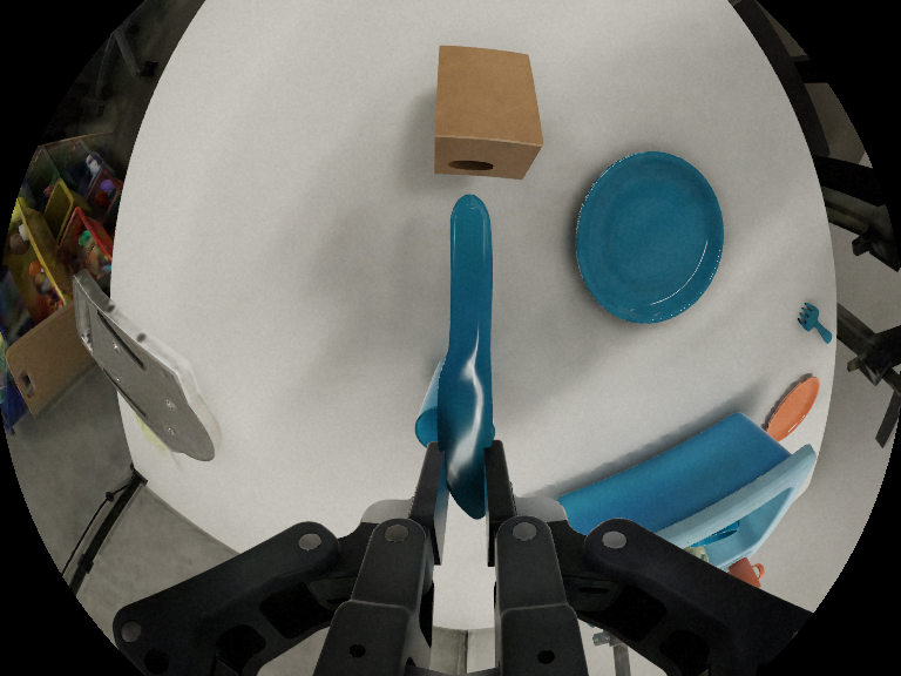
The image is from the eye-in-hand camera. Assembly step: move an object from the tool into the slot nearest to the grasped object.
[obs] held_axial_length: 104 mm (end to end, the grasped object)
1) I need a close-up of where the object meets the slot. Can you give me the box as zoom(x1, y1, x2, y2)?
zoom(320, 110, 550, 340)
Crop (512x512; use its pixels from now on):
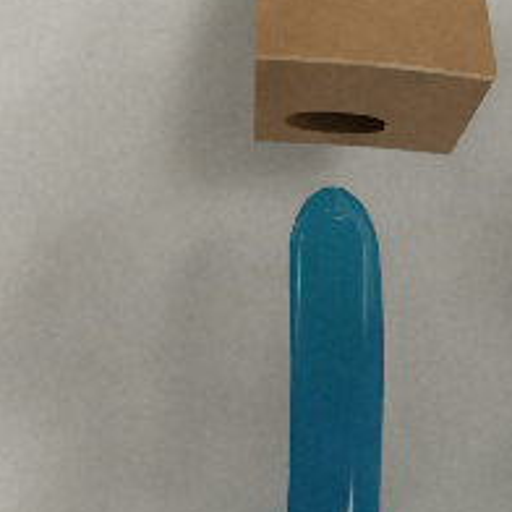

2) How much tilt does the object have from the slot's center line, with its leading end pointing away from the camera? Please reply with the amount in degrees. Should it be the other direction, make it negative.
-5

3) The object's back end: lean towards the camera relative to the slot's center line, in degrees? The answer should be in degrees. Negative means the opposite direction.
-5

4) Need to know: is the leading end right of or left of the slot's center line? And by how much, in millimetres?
0.4 mm left

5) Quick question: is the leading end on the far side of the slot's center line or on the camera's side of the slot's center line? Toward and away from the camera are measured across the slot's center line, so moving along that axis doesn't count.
camera's side
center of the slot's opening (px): [335, 122]
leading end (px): [333, 189]
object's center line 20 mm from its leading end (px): [334, 335]
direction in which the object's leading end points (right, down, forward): [0.00, -1.00, -0.10]
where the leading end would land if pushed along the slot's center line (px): [332, 110]
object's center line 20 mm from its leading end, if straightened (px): [333, 332]
